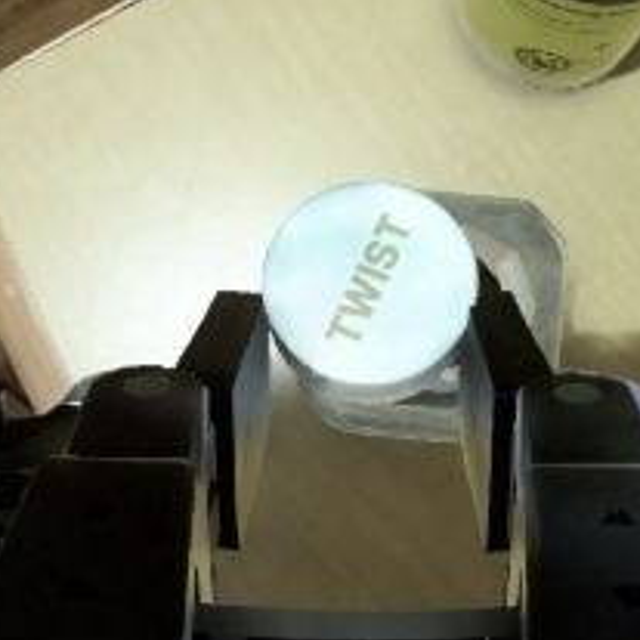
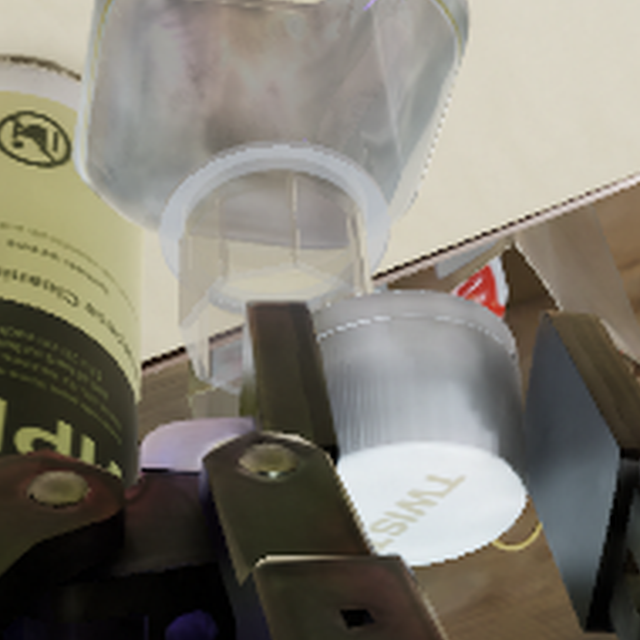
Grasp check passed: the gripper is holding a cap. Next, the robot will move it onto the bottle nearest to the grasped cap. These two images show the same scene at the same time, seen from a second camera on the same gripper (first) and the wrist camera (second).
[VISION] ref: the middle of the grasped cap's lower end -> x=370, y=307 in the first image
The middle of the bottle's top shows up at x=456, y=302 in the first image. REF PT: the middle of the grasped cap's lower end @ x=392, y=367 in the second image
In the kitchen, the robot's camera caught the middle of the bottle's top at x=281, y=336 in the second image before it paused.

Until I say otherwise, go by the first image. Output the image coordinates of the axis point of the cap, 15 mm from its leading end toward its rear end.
x=368, y=290
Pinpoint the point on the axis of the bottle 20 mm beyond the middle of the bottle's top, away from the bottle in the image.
x=468, y=296
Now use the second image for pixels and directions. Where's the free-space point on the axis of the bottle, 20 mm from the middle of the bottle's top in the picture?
x=287, y=452
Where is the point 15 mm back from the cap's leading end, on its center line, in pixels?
x=403, y=465
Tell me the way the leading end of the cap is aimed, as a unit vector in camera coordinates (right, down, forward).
[0.00, -0.73, 0.68]
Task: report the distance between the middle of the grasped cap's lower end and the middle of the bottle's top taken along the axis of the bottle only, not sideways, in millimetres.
6.0
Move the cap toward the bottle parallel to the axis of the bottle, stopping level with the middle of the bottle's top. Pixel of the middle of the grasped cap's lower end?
x=388, y=334
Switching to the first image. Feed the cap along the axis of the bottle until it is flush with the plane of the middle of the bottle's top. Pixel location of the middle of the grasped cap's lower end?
x=371, y=309
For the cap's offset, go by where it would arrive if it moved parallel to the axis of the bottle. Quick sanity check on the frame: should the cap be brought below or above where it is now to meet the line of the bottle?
Above
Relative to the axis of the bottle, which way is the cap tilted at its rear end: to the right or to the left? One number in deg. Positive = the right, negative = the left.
-1
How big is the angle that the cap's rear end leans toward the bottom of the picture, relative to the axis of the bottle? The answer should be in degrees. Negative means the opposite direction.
-7
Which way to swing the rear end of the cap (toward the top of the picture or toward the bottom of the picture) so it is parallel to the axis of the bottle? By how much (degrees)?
7° down
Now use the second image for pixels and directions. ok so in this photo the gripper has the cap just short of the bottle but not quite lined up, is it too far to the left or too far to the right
too far to the right
